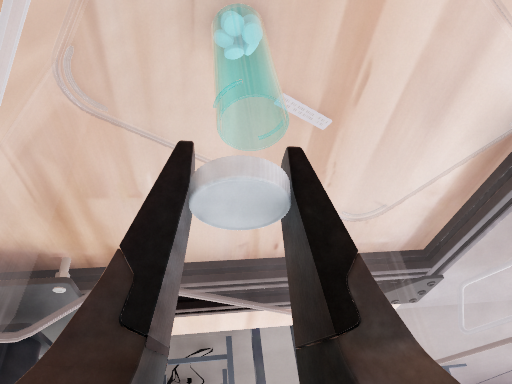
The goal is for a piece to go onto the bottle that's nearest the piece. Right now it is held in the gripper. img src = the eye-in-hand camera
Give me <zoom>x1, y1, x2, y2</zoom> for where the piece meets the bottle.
<zoom>130, 40, 320, 230</zoom>
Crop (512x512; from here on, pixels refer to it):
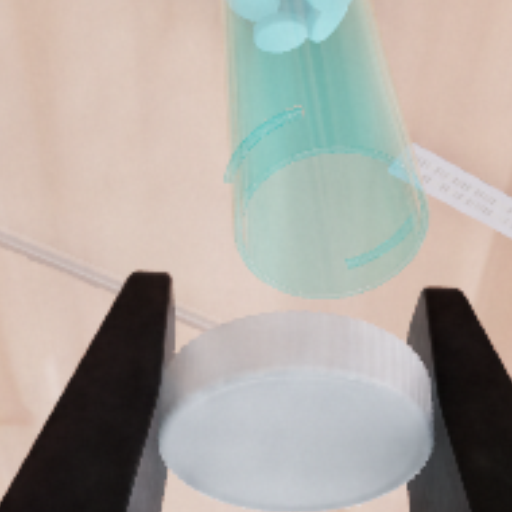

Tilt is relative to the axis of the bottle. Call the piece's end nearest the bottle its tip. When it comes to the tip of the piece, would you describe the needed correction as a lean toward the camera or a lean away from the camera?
Away

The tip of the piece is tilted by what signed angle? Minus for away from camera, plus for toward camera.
+5°
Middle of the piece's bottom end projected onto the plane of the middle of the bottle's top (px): (278, 229)
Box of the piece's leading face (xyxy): [161, 308, 430, 461]
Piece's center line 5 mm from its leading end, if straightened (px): (300, 433)
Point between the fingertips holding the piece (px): (294, 307)

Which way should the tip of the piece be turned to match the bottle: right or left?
Left

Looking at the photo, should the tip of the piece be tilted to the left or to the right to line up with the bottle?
To the left.
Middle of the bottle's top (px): (332, 229)
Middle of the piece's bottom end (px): (296, 393)
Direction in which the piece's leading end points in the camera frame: [-0.03, -0.83, 0.56]
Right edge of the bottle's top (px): (430, 216)

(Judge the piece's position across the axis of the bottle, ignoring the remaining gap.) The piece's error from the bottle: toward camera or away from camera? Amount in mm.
Toward camera, 1.0 mm.

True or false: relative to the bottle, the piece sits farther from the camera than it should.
False
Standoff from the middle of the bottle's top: 24.6 mm
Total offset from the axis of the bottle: 6.3 mm
